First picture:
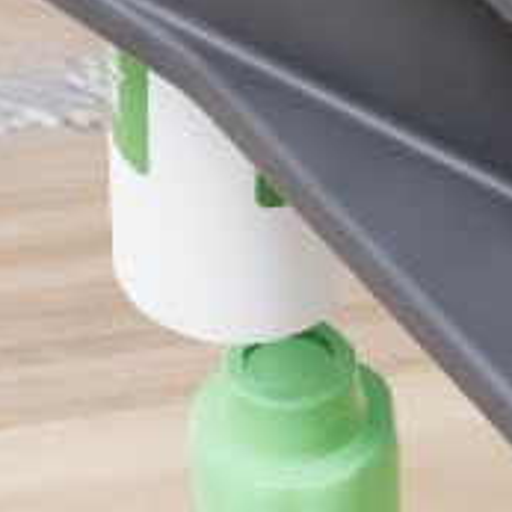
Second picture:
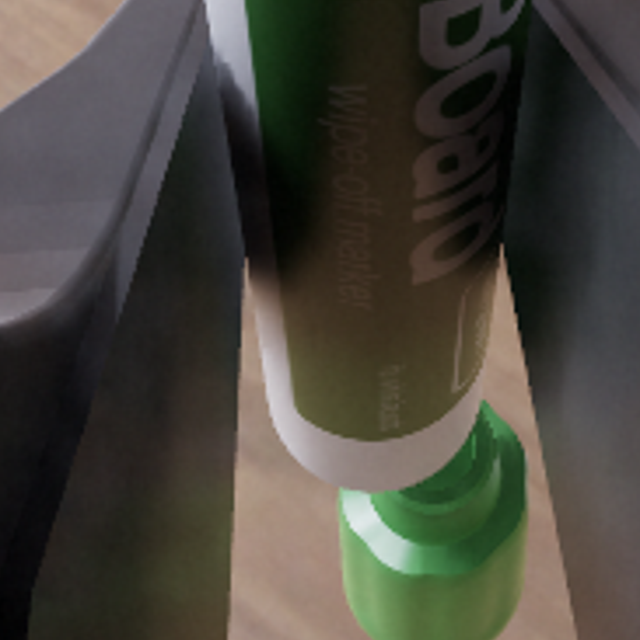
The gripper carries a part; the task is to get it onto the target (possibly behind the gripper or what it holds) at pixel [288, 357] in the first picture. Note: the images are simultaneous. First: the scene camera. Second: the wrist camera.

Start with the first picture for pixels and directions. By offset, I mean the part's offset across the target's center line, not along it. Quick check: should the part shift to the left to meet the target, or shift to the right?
It should shift to the right.
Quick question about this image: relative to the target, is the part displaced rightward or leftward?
It's displaced leftward.
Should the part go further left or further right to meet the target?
right
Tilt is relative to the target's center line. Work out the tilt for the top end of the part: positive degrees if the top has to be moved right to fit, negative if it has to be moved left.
-5°
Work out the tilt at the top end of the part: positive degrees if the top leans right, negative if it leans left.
+5°
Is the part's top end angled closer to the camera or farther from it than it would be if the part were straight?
It's angled closer to the camera.
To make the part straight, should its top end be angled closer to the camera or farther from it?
It should be angled farther from the camera.
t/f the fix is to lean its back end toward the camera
false
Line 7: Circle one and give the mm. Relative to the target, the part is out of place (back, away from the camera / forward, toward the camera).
Forward, toward the camera, 3.4 mm
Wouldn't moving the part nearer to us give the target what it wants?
No
